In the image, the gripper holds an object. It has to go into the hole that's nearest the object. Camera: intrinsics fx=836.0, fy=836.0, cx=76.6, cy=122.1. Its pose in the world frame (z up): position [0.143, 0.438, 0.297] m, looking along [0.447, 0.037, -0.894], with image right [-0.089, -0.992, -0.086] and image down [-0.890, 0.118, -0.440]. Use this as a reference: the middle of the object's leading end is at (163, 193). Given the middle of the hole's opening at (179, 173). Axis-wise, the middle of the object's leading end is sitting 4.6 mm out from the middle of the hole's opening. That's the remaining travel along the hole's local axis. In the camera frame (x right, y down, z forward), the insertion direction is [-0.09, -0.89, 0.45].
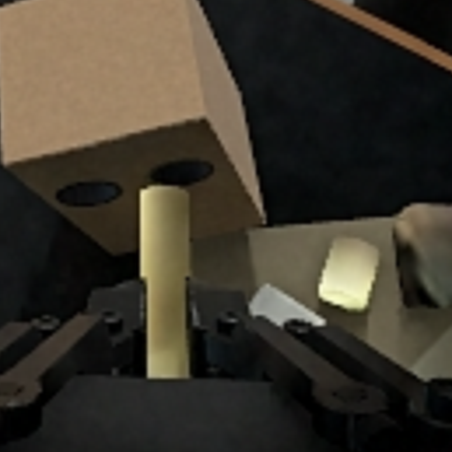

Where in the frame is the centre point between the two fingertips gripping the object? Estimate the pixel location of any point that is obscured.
(165, 285)
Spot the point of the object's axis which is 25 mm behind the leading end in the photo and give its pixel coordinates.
(165, 278)
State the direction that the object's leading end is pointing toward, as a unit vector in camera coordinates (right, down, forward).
[0.03, -0.91, 0.40]
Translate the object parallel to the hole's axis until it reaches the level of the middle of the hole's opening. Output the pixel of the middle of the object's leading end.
(161, 179)
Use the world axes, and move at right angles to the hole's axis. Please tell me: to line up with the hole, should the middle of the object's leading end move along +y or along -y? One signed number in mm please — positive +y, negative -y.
-5.1
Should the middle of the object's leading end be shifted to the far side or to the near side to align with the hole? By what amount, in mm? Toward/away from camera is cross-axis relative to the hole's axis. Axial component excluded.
Unclear from this view: probably between 5.0 mm to the near side and 7.0 mm to the far side. I'd look again from closer, or from another side.
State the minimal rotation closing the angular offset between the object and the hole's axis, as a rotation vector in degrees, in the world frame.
[0, 2, 7]
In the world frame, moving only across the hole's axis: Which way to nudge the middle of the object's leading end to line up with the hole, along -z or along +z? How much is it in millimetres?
Hard to tell from this view: probably between 0.0 mm and 12.0 mm +z. I'd look again from closer, or from another side.
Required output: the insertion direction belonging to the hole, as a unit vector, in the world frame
[1.00, 0.00, 0.00]
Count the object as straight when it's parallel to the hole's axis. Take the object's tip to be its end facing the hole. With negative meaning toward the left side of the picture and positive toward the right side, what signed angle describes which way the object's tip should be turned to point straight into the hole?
-7°
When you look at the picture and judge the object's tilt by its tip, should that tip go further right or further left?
The tip should go further left.
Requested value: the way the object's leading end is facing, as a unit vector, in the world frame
[0.99, -0.12, 0.04]
